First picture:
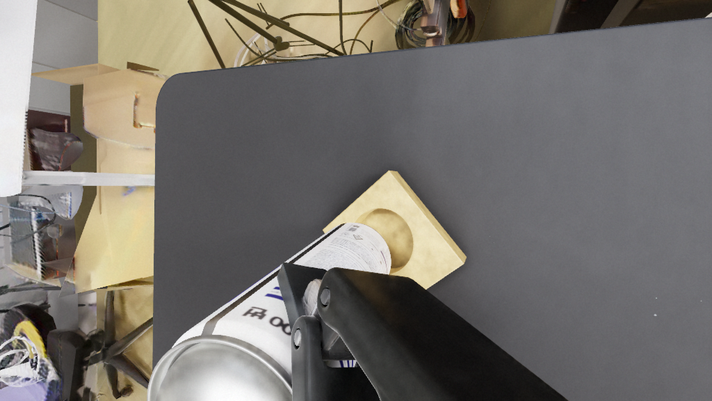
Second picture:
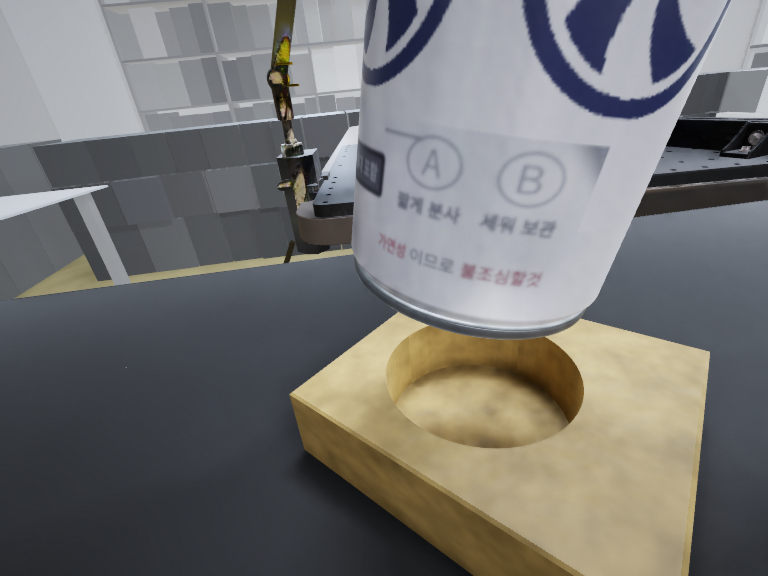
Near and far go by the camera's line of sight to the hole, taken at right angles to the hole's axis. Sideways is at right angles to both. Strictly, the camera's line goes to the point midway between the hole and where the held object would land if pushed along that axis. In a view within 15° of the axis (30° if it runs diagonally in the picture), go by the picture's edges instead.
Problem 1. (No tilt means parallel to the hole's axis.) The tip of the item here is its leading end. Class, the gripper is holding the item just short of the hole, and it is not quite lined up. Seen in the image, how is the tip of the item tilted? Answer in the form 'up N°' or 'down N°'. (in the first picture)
up 9°

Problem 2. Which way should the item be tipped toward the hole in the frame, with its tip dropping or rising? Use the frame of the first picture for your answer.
dropping

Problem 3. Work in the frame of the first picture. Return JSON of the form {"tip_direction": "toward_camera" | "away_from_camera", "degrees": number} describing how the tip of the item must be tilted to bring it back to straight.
{"tip_direction": "toward_camera", "degrees": 7}

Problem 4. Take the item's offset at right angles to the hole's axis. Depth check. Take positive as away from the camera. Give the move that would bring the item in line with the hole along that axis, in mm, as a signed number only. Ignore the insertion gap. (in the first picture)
-9.9

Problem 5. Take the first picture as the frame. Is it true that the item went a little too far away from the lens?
Yes

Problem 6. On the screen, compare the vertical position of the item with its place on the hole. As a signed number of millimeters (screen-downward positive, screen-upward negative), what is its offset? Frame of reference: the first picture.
+2.1 mm

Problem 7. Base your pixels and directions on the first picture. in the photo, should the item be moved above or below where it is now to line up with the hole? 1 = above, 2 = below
1
